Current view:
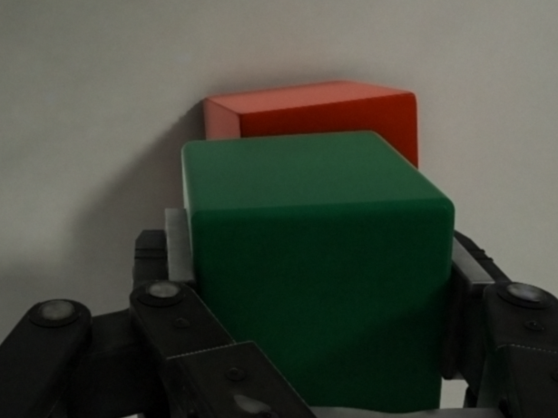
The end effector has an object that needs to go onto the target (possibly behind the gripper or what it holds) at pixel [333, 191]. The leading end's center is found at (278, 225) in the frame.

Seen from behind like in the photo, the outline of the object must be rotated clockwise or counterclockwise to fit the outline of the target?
counterclockwise
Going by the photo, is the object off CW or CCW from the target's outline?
It's off 2° CW.
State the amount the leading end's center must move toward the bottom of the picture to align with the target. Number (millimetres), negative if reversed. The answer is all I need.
-7.6
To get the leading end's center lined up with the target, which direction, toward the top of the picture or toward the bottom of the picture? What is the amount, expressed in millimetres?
up, 7.6 mm
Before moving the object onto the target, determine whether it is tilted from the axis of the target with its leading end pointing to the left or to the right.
right
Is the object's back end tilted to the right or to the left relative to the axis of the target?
left
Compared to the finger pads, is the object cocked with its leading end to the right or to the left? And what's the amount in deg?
0 degrees
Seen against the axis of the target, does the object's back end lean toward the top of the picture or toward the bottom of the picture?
down
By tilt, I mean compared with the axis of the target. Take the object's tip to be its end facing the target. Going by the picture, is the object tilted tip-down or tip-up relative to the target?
tip-up
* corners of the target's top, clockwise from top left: (238, 113), (418, 91), (422, 263), (251, 286)
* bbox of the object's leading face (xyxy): [180, 128, 376, 313]
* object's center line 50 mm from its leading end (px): (320, 327)
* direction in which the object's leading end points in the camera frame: [0.05, -0.31, 0.95]
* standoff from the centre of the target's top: 6.0 mm
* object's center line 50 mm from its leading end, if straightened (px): (355, 298)
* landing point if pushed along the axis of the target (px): (271, 219)
